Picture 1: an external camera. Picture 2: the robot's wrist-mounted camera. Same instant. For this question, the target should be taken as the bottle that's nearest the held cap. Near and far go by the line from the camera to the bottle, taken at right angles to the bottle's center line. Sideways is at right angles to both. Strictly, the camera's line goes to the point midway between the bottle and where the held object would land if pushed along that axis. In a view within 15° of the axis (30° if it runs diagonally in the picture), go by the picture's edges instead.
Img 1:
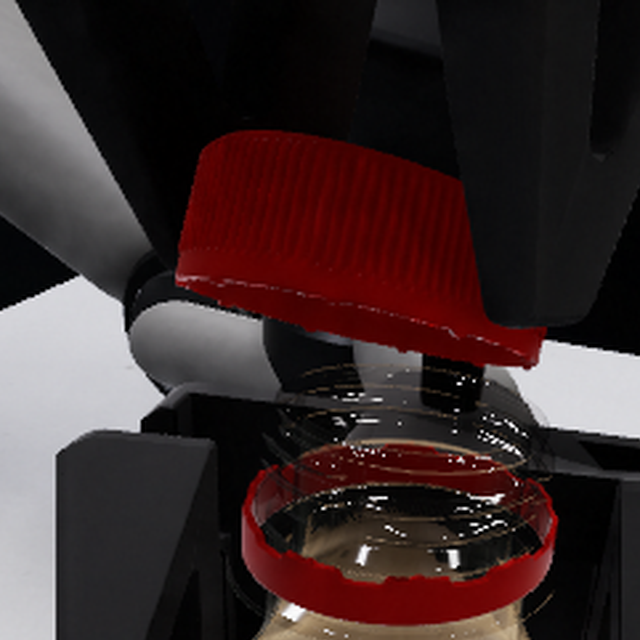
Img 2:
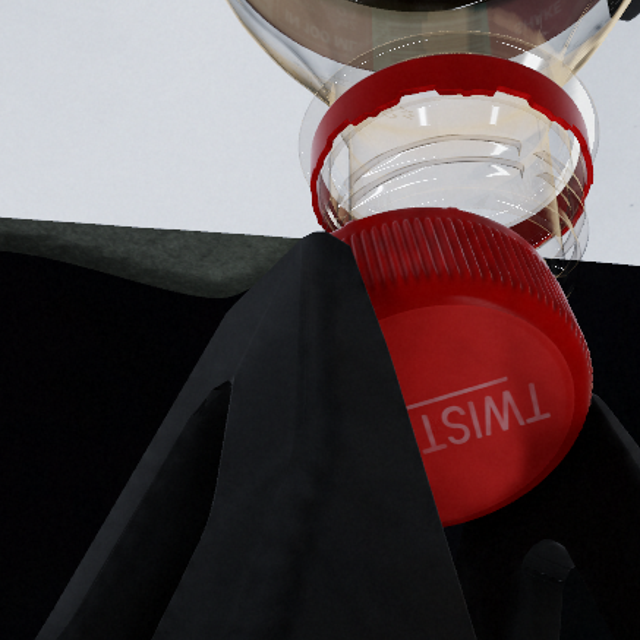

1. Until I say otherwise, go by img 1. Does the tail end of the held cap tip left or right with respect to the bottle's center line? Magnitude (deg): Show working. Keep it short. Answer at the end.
Leading end at (374, 334)
10 mm back along its center line: (394, 228)
If it were straight, that would be at (381, 224)
The difference has a component of 11.9 px right
At about 12.5 px/mm, that's 11.9 / 12.5 = 1.0 mm
Its tail end leans asin(1.0 / 10) = 6° that way, so its leading end points left
Answer: Right, 6°

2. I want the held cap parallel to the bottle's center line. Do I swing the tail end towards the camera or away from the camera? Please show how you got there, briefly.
If it were straight, the held cap would be seen about 73° from end-on
It's seen about 96° from end-on
Its tail end leans 96 - 73 = 23° away from the camera, so its leading end points towards the camera
Answer: Towards

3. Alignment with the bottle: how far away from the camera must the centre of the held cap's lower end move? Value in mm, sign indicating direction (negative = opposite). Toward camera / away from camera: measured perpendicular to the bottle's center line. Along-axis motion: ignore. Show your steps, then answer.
Img 1: leading end at (374, 334), bottle at (422, 405)
Img 2: leading end at (411, 340), bottle at (457, 280)
Let g be the gap along the axis, d the offset away from img 1's camera, and s the offset to the right in img 1
s ≈ -4.7 mm
In img 1 it looks 6.1 mm out along the axis: 0.93 g + 0.37 d + 0.01 s = 6.1
In img 2 it looks 5.6 mm out along the axis: 0.82 g - 0.56 d + 0.1 s = 5.6
Solving: g = 6.9 mm, d = -0.7 mm
Answer: 0.7

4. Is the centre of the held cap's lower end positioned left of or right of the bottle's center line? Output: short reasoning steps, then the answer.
Leading end at (374, 334), bottle at (422, 405)
Gap along the axis ≈ 6.9 mm
Pushed straight on, it lands at (369, 402)
Its miss has a component of 53.5 px left
Scale that way ≈ 11.29 px/mm
Offset = 53.5 / 11.29 = 4.7 mm
Answer: Left
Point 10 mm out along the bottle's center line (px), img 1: (432, 308)
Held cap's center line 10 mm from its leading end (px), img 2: (430, 406)
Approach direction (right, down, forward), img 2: [-0.03, -0.87, 0.49]
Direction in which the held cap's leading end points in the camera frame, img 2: [-0.16, -0.61, 0.78]
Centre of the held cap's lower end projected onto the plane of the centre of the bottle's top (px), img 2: (409, 282)
